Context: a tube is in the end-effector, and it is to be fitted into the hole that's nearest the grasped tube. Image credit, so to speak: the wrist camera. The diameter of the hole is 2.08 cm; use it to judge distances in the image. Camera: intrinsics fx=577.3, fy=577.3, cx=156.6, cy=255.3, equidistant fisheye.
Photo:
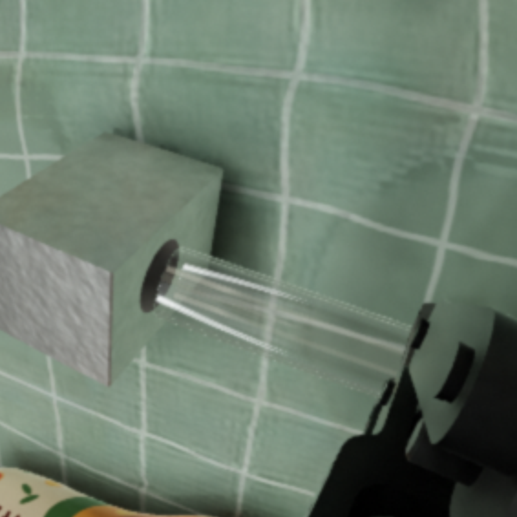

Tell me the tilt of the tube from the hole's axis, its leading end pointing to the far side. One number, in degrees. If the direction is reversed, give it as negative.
-5

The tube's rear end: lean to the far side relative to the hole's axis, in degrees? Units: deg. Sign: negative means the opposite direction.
5

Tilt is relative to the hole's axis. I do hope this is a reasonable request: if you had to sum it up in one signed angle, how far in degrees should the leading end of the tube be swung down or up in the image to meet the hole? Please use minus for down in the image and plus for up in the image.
+2°

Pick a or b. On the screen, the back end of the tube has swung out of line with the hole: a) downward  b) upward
b

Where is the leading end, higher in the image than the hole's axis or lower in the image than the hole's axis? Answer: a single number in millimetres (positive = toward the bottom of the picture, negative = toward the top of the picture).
0.4

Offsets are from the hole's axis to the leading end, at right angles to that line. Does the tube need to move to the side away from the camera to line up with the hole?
No
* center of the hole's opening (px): (160, 276)
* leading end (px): (169, 281)
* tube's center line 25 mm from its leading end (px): (257, 313)
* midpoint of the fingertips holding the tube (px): (433, 378)
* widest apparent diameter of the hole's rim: 79 px
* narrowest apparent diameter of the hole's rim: 27 px
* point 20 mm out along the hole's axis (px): (229, 304)
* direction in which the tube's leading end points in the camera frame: [-0.91, -0.32, 0.27]
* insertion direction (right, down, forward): [-0.87, -0.35, 0.36]
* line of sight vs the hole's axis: 70 degrees
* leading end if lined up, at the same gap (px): (166, 279)
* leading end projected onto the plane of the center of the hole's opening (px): (162, 279)
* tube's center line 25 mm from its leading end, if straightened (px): (255, 316)
